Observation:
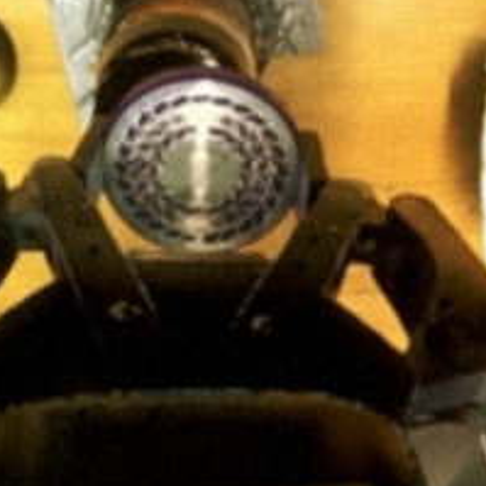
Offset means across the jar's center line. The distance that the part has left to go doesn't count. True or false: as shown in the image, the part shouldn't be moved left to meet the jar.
False
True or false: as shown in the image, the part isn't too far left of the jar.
True
